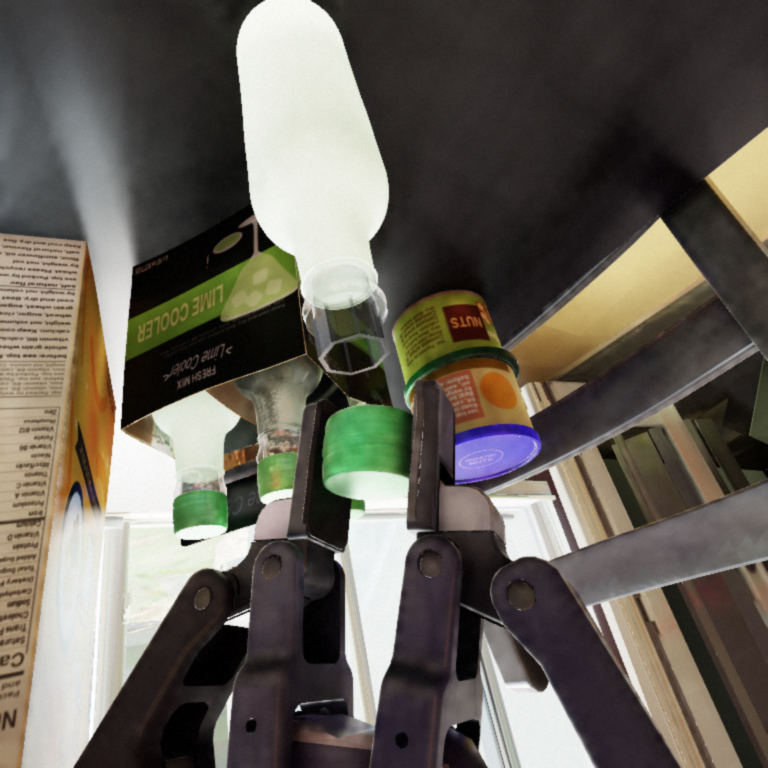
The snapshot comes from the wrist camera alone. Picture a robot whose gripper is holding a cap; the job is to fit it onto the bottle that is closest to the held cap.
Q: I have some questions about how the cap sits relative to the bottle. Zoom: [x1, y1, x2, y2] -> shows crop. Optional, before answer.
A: [250, 310, 520, 580]
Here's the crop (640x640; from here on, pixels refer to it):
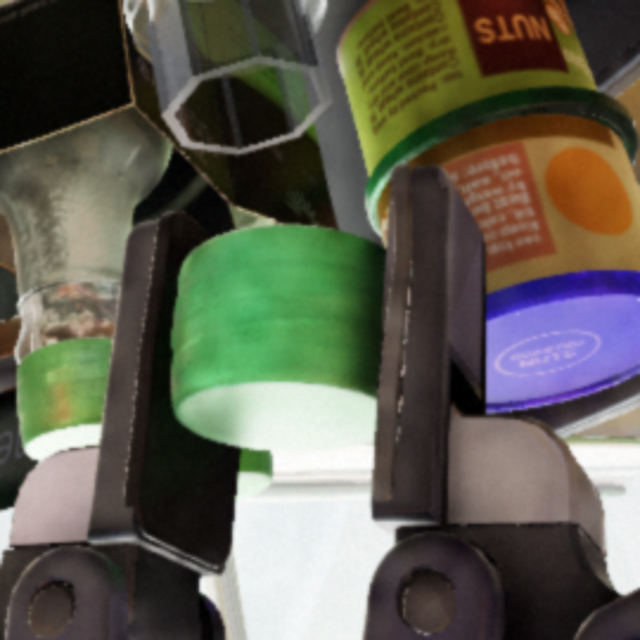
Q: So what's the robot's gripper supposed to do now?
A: Tilt the cap's back end 13° to the right, pivoting on its leading end. Move the cap 0.12 cm to the left and 0.10 cm toward the viewer. Then push it straight on.
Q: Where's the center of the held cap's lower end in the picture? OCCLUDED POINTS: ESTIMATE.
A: [293, 271]
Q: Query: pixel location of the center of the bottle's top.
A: [248, 108]
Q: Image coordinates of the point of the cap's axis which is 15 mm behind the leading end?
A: [289, 397]
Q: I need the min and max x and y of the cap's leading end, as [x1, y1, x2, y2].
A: [180, 219, 407, 315]
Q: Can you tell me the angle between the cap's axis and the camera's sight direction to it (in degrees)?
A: 65°
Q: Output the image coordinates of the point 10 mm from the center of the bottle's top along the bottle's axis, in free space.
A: [263, 178]
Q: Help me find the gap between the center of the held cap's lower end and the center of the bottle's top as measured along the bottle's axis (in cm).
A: 2.21 cm
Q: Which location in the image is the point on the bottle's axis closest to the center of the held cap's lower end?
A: [282, 270]
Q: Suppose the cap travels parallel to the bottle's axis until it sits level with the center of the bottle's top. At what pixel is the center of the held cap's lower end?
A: [258, 111]
